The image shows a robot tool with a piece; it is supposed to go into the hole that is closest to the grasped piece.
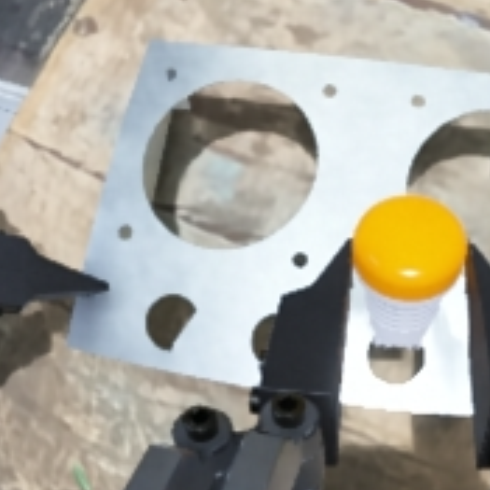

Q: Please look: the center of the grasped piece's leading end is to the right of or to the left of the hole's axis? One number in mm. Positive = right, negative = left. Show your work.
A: Bottom at [398, 333], hole at [395, 356]
Gap along the axis ≈ 35.1 mm
Pushed straight in, it lands at [396, 345]
Its miss has a component of 0.5 px right
Scale that way ≈ 2.88 px/mm
Offset = 0.5 / 2.88 = 0.2 mm
So: 0.2
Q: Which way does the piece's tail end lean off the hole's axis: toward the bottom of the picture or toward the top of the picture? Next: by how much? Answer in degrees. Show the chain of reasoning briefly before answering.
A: Bottom at [398, 333]
50 mm back along its center line: [411, 231]
If it were straight, that would be at [403, 305]
The difference has a component of 78.1 px toward the top of the picture
At about 4.32 px/mm, that's 78.1 / 4.32 = 18.1 mm
Its tail end leans asin(18.1 / 50) = 21° that way, so its bottom points toward the bottom of the picture
So: 21° up
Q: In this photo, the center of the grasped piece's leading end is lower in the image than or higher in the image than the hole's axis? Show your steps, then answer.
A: Bottom at [398, 333], hole at [395, 356]
Gap along the axis ≈ 35.1 mm
Pushed straight in, it lands at [396, 345]
Its miss has a component of 11.3 px toward the top of the picture
Scale that way ≈ 2.82 px/mm
Offset = 11.3 / 2.82 = 4.0 mm
So: higher
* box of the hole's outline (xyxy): [364, 326, 426, 387]
